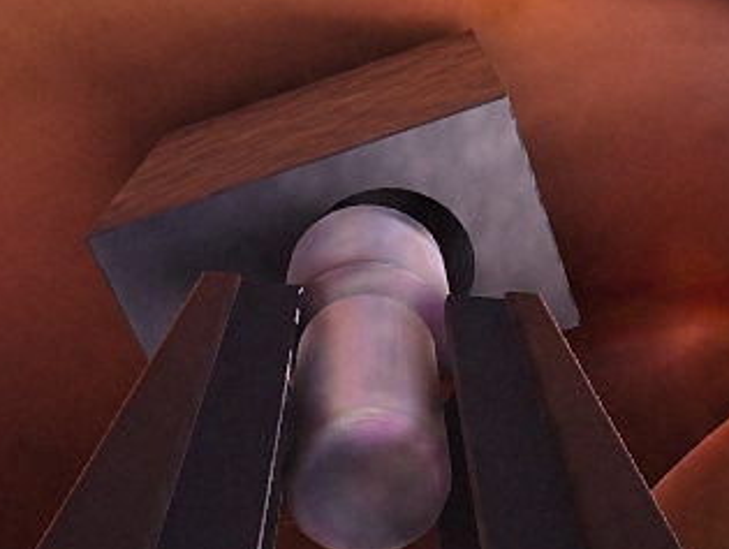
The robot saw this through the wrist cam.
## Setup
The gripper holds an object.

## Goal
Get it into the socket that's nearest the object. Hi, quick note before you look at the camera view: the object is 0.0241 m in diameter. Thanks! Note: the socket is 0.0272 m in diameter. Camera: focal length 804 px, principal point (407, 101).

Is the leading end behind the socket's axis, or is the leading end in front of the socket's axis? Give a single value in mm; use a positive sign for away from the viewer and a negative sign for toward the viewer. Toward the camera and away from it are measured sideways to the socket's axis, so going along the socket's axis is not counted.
+0.7
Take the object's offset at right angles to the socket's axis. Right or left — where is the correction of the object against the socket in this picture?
Right
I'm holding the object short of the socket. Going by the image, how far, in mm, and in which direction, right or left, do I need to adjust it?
3.3 mm, right
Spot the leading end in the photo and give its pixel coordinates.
(366, 274)
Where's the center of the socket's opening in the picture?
(388, 268)
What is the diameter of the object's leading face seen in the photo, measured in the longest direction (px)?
155 px
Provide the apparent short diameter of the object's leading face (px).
139 px
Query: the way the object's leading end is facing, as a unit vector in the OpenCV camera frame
[-0.05, -0.27, 0.96]
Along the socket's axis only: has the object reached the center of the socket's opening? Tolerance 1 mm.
Yes
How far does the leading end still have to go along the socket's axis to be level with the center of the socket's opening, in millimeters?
0.4 mm
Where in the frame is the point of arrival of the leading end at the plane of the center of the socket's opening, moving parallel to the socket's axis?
(366, 272)
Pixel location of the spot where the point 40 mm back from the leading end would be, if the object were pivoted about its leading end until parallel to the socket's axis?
(359, 454)
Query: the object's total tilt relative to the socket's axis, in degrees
1°
